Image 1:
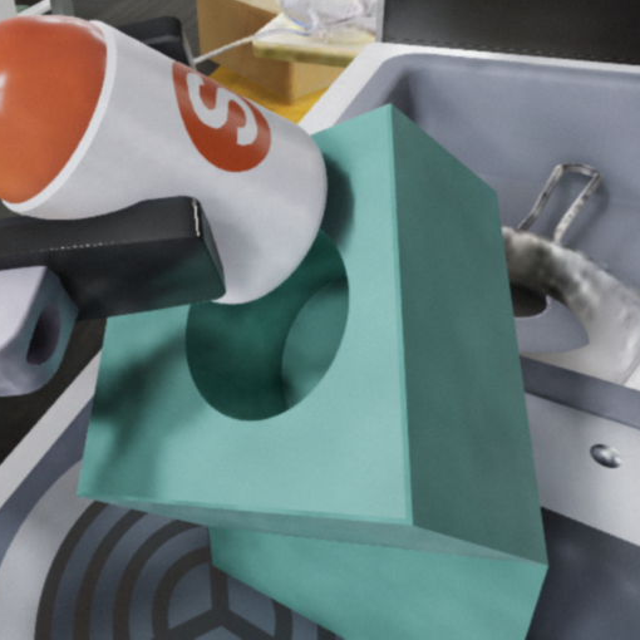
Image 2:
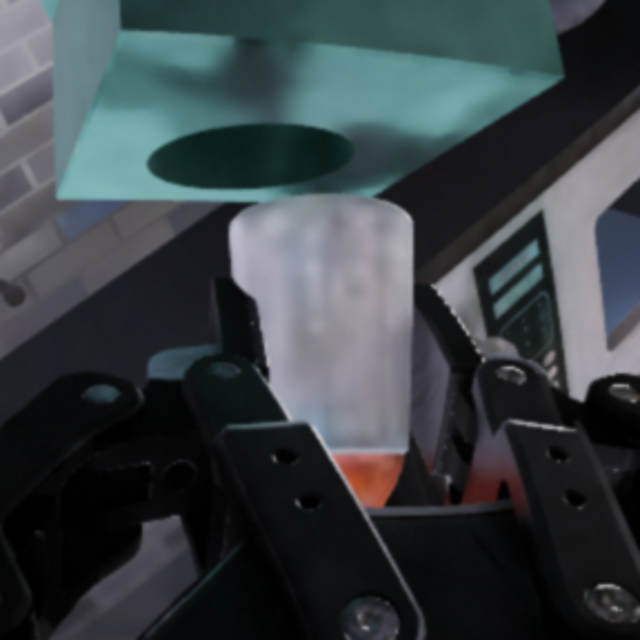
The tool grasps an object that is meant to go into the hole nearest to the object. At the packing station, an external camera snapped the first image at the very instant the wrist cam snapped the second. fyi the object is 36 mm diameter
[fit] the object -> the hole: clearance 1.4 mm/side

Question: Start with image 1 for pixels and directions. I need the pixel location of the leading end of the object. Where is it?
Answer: (252, 211)

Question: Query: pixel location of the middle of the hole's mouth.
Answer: (258, 312)

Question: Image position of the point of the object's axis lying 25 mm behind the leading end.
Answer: (150, 162)

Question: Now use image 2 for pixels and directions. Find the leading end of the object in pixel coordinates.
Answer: (320, 218)

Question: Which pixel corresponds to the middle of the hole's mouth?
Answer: (251, 160)

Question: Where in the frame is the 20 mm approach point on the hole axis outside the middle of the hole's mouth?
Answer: (258, 264)

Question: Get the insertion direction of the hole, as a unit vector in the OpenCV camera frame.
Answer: [-0.05, -0.99, 0.09]

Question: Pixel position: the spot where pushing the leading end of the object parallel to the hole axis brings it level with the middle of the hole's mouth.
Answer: (316, 171)

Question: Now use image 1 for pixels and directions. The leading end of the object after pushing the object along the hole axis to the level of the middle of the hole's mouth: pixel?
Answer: (284, 231)

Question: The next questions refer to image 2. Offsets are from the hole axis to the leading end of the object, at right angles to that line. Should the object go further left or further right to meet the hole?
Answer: left

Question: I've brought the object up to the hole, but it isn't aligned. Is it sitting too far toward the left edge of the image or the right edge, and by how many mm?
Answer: The right edge, 12.3 mm

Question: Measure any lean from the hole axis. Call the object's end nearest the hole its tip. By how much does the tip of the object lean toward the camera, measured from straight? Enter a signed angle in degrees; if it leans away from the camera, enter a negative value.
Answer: -2°

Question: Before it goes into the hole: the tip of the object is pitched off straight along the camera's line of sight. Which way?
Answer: Away from the lens

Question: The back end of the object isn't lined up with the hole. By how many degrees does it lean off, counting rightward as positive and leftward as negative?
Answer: -3°

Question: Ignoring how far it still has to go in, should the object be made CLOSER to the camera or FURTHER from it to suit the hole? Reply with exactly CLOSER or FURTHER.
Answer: CLOSER

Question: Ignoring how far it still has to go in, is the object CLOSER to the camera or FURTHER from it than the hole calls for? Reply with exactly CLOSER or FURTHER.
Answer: FURTHER
